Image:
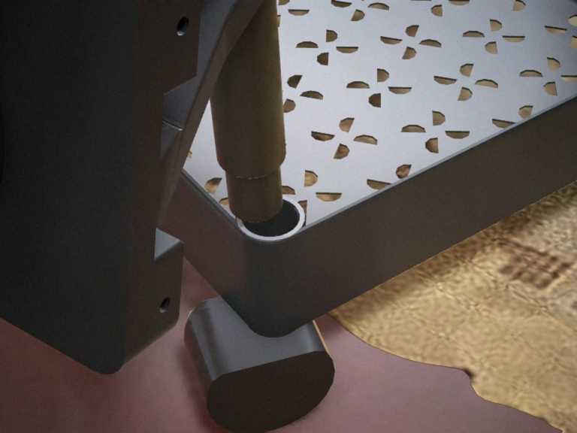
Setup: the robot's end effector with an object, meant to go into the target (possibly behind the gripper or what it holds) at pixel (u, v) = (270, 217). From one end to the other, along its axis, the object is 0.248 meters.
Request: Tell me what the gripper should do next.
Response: Tilt the object's tail end 2° right and 4° farther from the camera, pivoting on its leading end. Move the object 3.6 mm right and 1.4 mm closer to the camera. Then push it straight in.

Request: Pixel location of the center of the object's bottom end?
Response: (255, 204)

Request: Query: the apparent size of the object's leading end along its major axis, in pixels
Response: 54

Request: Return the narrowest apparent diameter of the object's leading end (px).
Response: 39

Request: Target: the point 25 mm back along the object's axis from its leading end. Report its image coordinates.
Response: (249, 130)

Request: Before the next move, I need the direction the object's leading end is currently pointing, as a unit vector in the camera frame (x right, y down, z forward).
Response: [0.05, 0.69, 0.73]

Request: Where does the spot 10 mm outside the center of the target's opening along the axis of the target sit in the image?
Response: (269, 186)

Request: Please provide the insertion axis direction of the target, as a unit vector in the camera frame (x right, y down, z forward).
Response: [0.01, 0.74, 0.67]

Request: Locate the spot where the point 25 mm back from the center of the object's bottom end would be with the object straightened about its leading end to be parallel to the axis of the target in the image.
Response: (252, 125)

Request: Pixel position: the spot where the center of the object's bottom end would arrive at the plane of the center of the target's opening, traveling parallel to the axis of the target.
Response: (256, 213)
